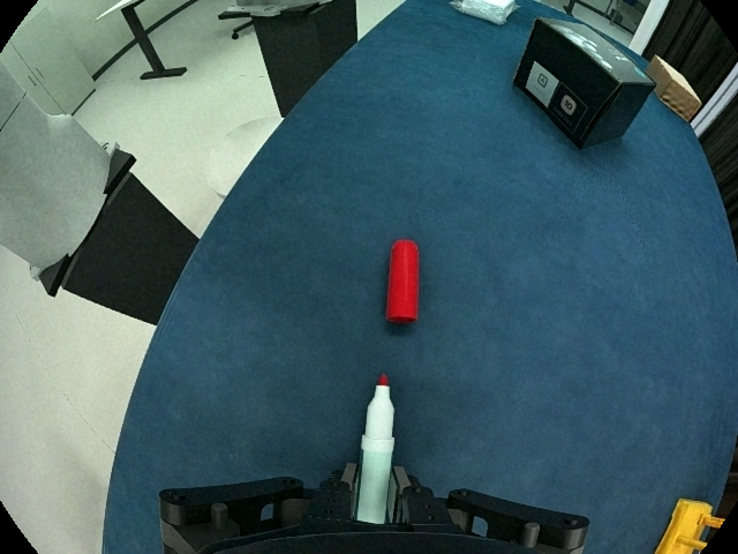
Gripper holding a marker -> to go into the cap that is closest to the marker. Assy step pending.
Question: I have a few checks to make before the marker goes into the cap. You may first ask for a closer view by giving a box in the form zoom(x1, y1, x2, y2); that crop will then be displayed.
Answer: zoom(310, 300, 450, 440)
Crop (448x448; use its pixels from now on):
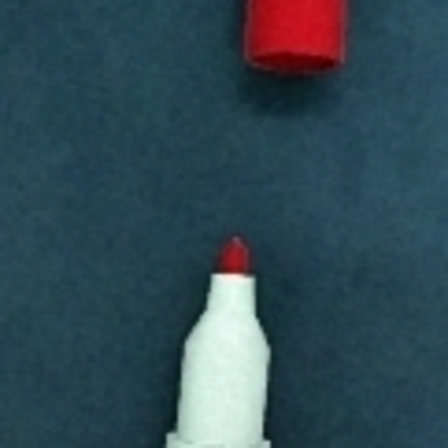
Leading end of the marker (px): [236, 237]
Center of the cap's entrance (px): [293, 62]
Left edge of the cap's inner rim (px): [251, 60]
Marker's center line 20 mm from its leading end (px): [226, 355]
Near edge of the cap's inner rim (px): [295, 53]
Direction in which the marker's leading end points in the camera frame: [0.09, -0.93, 0.37]
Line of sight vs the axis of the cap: 78°
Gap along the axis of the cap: 30.2 mm
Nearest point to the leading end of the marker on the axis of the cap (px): [282, 240]
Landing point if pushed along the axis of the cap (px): [249, 62]
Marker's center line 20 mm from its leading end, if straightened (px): [227, 354]

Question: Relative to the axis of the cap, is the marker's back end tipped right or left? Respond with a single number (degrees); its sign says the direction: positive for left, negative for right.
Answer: 0

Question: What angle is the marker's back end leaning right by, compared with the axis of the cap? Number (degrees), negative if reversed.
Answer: 0

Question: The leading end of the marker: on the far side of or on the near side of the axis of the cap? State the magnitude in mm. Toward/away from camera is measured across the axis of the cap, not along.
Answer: Can't tell exactly from this view: somewhere between 7.0 mm to the near side and 6.0 mm to the far side. A closer look or another angle would help.

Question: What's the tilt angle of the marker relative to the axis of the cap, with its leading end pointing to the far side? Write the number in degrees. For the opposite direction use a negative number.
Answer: +2
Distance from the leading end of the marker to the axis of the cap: 7.8 mm
